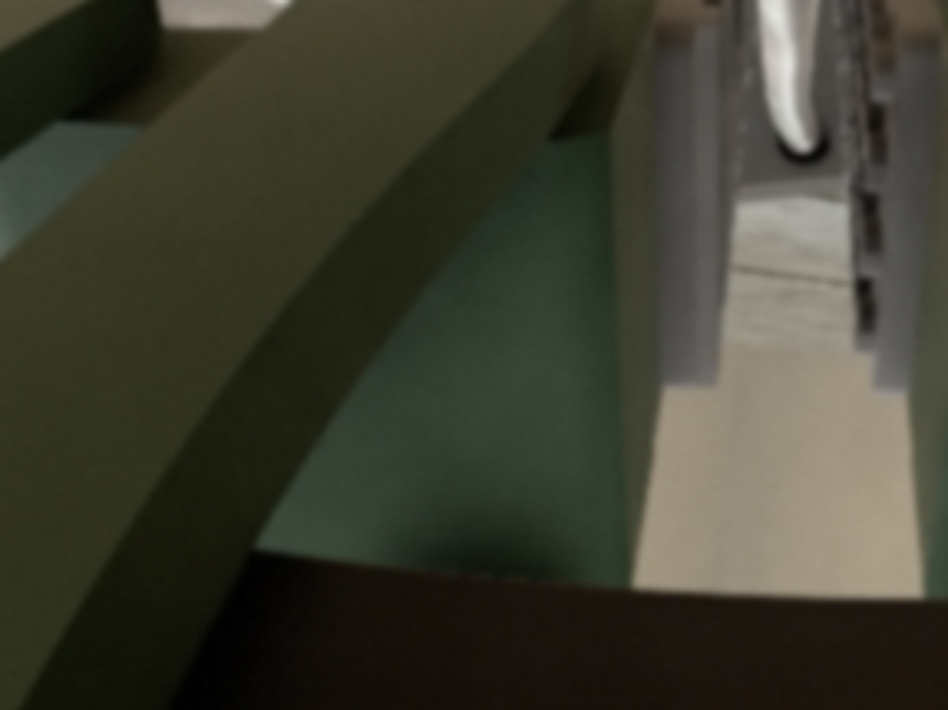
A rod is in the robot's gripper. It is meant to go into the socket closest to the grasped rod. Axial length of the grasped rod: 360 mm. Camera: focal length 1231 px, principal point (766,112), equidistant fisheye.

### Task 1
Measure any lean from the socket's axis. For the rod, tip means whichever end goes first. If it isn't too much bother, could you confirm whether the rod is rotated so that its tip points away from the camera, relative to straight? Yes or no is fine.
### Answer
Yes
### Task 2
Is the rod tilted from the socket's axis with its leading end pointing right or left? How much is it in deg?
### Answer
0 deg
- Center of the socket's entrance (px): (804,139)
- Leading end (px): (802,135)
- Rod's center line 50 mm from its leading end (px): (803,104)
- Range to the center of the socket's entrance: 34.2 cm
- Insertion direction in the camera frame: [0.03, 0.33, 0.94]
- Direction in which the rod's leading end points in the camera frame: [0.02, 0.16, 0.99]
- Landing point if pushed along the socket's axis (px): (802,136)
